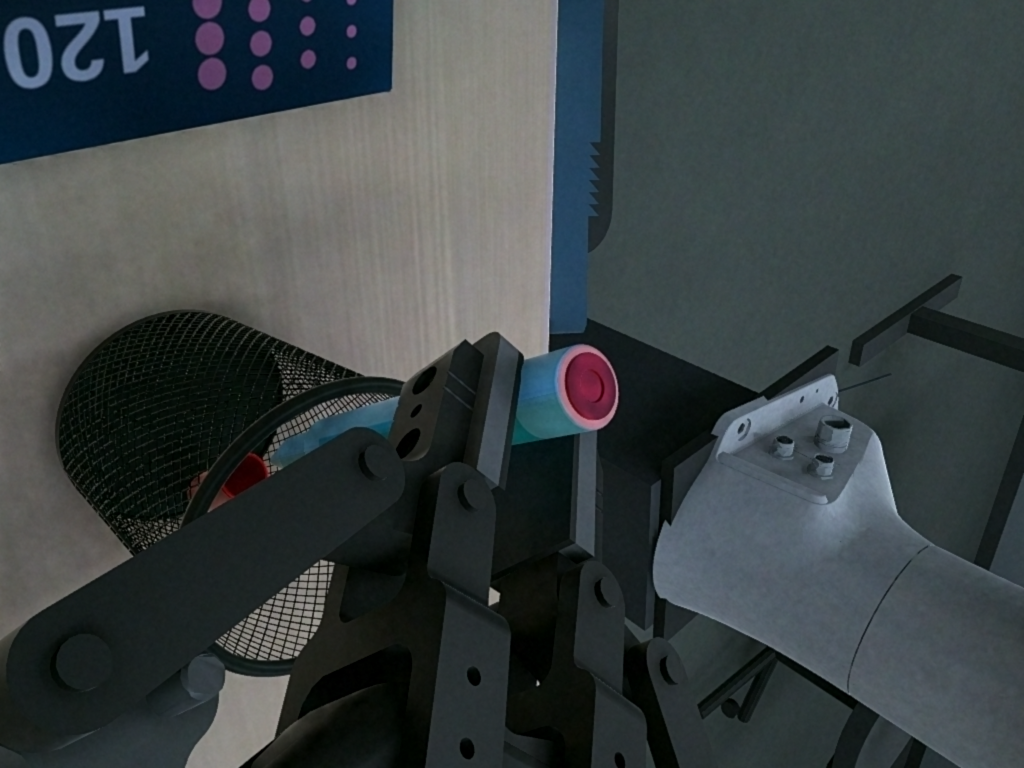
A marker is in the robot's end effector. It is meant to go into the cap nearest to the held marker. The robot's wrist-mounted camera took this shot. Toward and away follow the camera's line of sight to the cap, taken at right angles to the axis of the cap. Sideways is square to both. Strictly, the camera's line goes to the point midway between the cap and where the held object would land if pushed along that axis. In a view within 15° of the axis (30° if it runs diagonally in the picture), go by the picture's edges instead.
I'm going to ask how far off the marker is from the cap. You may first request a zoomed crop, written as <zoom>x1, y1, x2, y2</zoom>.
<zoom>200, 400, 360, 560</zoom>
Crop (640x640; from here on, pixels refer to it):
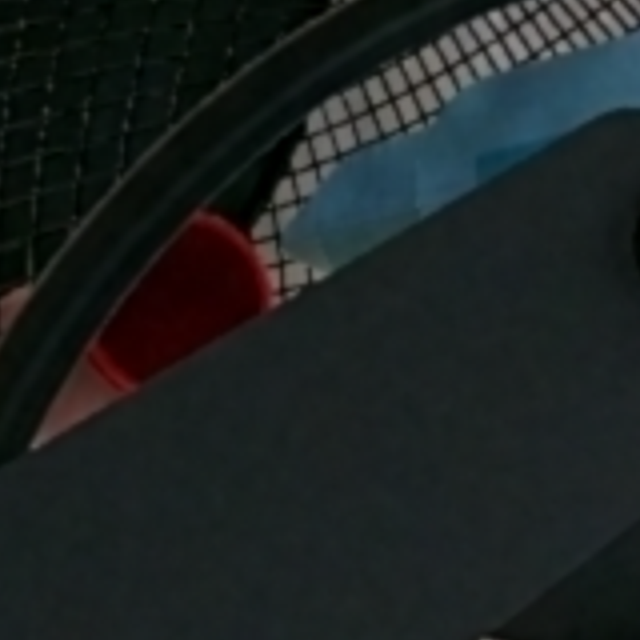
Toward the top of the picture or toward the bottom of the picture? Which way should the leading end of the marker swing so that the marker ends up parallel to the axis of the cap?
down
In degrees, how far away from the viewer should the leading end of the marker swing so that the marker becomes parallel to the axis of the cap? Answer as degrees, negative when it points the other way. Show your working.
If it were straight, the marker would be seen about 22° from end-on
It's seen about 25° from end-on
Its rear end leans 25 - 22 = 3° away from the viewer, so its leading end points toward the viewer
Final answer: 3
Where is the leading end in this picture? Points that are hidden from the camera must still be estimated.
(298,241)
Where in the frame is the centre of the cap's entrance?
(178,305)
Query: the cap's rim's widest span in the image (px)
171 px
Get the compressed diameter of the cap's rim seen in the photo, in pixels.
167 px
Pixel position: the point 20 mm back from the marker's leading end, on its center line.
(420,212)
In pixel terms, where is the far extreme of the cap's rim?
(254,271)
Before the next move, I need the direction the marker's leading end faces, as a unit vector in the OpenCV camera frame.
[-0.64, 0.17, 0.75]
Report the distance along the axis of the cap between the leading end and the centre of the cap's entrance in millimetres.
28.4 mm
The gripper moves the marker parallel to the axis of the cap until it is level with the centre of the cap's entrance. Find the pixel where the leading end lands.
(177,296)
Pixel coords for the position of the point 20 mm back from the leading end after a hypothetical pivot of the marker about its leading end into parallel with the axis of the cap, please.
(397,196)
